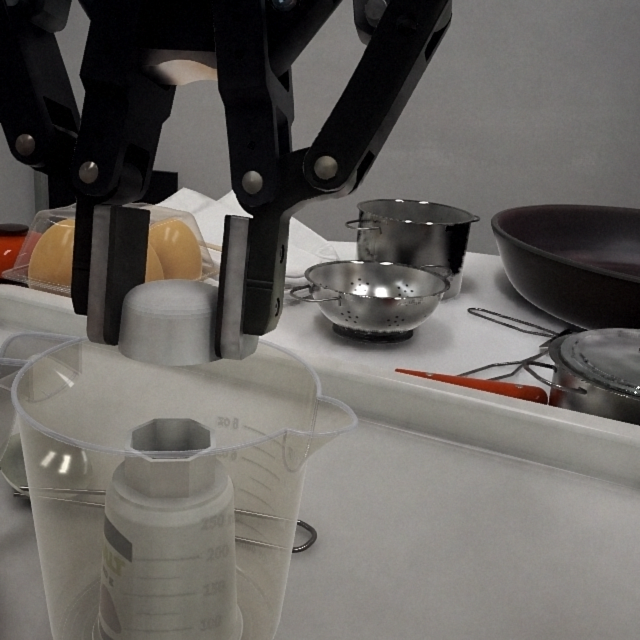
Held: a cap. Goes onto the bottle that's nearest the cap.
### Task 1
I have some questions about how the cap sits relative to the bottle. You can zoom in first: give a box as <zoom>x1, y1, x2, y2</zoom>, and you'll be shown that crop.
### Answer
<zoom>40, 220, 330, 510</zoom>
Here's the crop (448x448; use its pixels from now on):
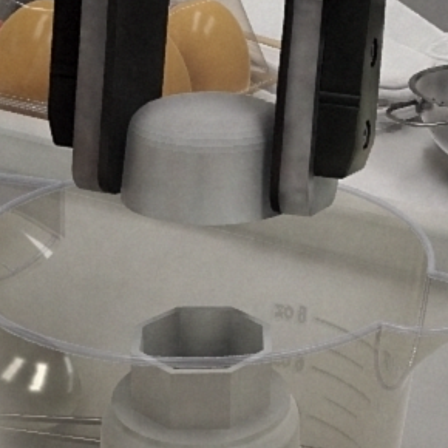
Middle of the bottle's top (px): x=202, y=338
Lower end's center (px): x=213, y=193
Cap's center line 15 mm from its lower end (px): x=212, y=113
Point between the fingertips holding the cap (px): x=211, y=195
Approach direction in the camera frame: [-0.08, 0.94, 0.33]
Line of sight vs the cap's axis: 71°
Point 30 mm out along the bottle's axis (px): x=205, y=183
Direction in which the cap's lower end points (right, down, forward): [-0.05, 0.96, 0.29]
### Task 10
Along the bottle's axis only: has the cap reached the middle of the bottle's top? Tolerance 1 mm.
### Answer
No
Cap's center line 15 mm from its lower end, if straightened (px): x=214, y=114
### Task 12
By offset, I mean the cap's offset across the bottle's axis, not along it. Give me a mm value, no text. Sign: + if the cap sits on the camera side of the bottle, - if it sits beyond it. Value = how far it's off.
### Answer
-7.0
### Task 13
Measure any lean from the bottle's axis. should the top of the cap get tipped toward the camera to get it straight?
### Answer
yes
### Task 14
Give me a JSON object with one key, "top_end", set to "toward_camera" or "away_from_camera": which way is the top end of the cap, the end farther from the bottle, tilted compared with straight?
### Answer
{"top_end": "away_from_camera"}
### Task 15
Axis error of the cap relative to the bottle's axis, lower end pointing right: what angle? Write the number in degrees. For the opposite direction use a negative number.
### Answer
1
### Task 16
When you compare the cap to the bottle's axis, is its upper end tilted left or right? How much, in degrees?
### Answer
Left, 1°
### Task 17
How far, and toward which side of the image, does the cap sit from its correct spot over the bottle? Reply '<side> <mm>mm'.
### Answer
right 1.4mm
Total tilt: 3°
